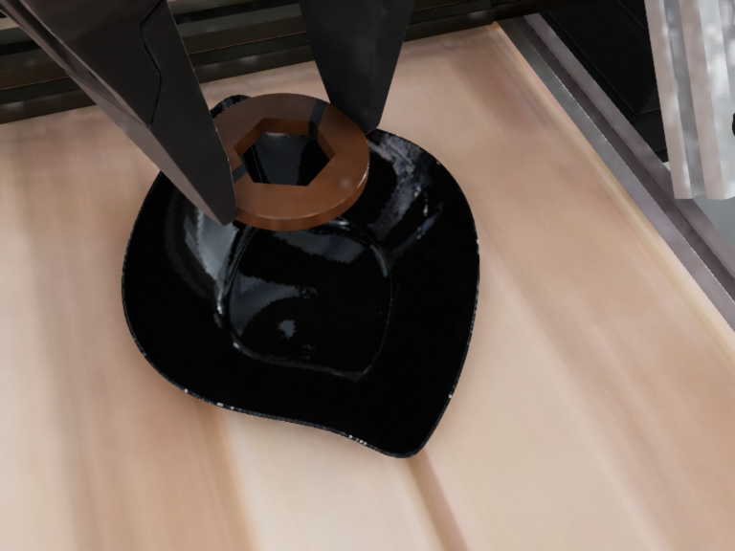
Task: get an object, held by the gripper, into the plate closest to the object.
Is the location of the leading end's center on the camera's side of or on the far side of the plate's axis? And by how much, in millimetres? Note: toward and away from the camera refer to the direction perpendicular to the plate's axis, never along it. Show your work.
Leading end at (285, 165), plate at (307, 245)
Gap along the axis ≈ 21.8 mm
Pushed straight in, it lands at (288, 225)
Its miss has a component of 21.0 px away from the camera
Scale that way ≈ 3.25 px/mm
Offset = 21.0 / 3.25 = 6.5 mm
Answer: 6.5 mm to the far side
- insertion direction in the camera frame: [-0.07, 0.54, 0.84]
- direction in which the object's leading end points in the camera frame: [-0.08, 0.54, 0.84]
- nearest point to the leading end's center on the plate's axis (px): (306, 187)
